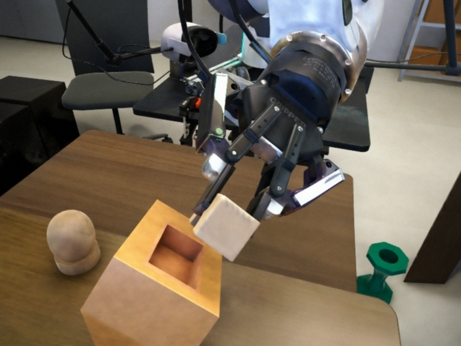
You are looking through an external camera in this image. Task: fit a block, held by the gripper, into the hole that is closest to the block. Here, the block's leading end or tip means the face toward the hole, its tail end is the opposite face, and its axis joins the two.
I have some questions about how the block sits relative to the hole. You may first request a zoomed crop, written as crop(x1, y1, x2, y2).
crop(100, 176, 270, 346)
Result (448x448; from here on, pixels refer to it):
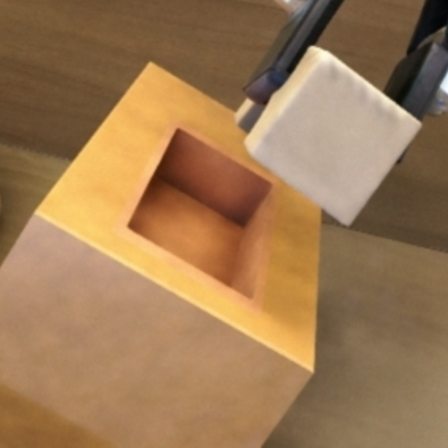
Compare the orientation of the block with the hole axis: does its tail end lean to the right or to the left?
Right
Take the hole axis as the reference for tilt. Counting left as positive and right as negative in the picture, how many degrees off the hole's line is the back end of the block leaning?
-3°
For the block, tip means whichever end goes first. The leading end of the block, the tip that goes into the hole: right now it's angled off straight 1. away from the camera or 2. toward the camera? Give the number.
2
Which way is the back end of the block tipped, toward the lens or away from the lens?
Away from the lens
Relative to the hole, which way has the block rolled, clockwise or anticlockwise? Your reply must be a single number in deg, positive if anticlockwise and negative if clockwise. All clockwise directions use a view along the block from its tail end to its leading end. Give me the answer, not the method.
+1
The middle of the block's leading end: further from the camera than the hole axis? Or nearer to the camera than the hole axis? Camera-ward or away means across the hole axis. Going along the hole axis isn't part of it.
Nearer
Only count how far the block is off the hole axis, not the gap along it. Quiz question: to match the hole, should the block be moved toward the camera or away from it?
Away from it
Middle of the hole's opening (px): [210, 202]
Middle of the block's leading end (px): [283, 166]
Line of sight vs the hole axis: 65°
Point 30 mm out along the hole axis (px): [269, 112]
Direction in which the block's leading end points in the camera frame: [-0.60, 0.79, -0.11]
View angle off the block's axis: 85°
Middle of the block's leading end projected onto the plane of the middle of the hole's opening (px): [239, 231]
